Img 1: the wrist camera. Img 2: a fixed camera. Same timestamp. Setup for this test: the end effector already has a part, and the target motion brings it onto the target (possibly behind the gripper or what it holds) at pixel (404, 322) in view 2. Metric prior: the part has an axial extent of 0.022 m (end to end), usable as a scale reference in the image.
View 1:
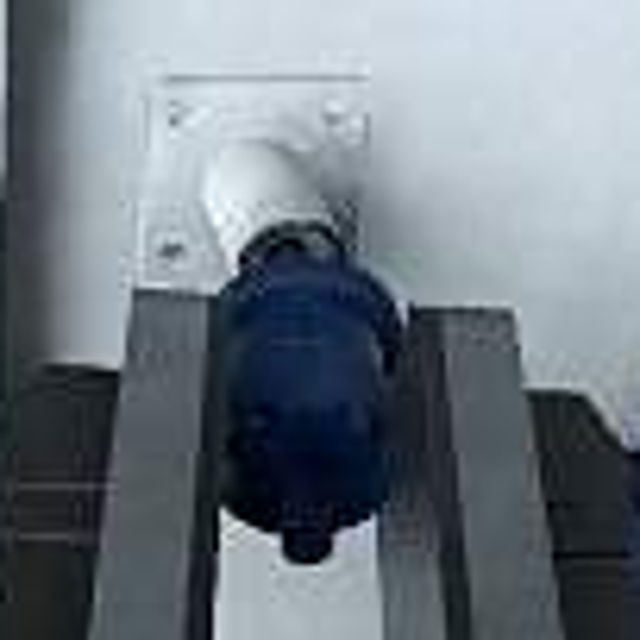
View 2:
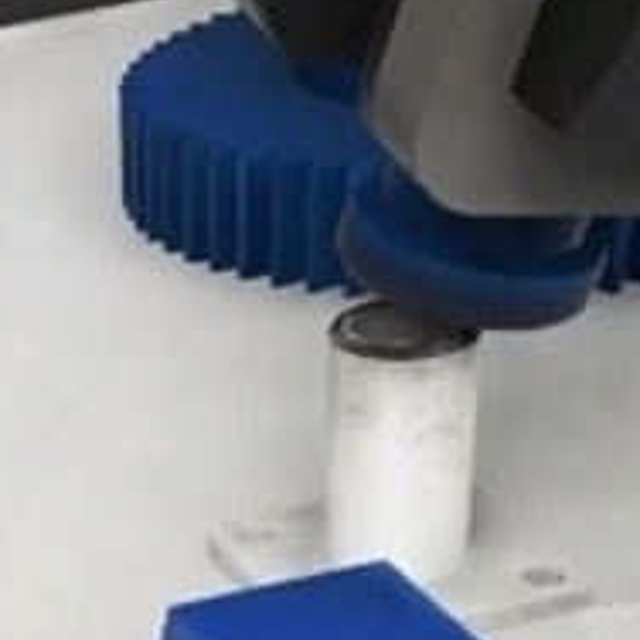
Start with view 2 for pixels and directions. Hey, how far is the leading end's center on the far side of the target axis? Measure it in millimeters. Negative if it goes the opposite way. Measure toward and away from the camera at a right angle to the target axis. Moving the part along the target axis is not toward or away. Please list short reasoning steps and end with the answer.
View 2: leading end at (458, 273), target at (404, 322)
View 1: leading end at (302, 327), target at (294, 273)
Let g be the gap along the axis, d the offset away from view 2's camera, and s the offset to the right in view 2
s ≈ 2.8 mm
In view 2 it looks 2.7 mm out along the axis: 0.93 g + 0.37 d = 2.7
In view 1 it looks -1.0 mm across the axis (right is positive): 0.6 d - 0.8 s = -1.0
Solving: g = 2.1 mm, d = 2.1 mm
Final answer: 2.1
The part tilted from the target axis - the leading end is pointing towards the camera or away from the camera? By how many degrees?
Away, 3 degrees
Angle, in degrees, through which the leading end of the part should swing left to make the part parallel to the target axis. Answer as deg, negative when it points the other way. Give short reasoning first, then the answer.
Leading end at (458, 273)
10 mm back along its center line: (518, 106)
If it were straight, that would be at (469, 99)
The difference has a component of 50.4 px right
At about 19.51 px/mm, that's 50.4 / 19.51 = 2.6 mm
Its tail end leans asin(2.6 / 10) = 15° that way, so its leading end points left
Final answer: -15
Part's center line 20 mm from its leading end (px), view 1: (307, 528)
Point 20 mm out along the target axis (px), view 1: (356, 417)
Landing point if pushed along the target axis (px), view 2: (456, 308)
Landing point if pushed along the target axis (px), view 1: (296, 313)
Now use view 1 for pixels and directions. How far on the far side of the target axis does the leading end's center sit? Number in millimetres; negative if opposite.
3.3
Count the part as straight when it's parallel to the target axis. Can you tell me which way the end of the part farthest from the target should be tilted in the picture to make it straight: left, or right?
Right
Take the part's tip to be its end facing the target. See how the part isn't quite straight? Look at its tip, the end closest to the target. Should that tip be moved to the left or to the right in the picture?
Left
